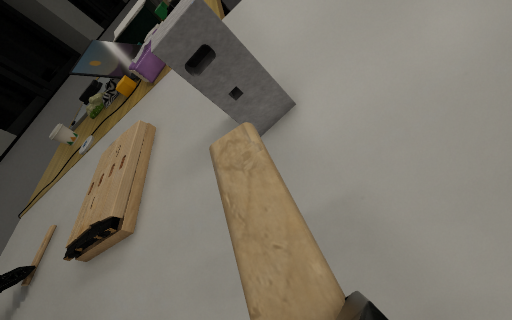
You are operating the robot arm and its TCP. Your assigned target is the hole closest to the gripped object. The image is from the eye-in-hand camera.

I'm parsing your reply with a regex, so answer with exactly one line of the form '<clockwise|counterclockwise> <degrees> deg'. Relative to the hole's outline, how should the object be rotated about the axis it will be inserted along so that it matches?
counterclockwise 12 deg

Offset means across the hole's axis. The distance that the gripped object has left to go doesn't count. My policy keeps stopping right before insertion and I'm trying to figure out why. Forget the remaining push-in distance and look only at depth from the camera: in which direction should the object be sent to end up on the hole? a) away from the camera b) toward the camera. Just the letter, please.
a

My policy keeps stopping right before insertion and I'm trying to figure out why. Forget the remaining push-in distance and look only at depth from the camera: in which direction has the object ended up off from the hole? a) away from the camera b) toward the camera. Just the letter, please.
b

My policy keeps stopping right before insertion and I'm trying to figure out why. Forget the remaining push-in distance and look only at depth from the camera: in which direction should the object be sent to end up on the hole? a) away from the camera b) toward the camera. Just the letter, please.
a
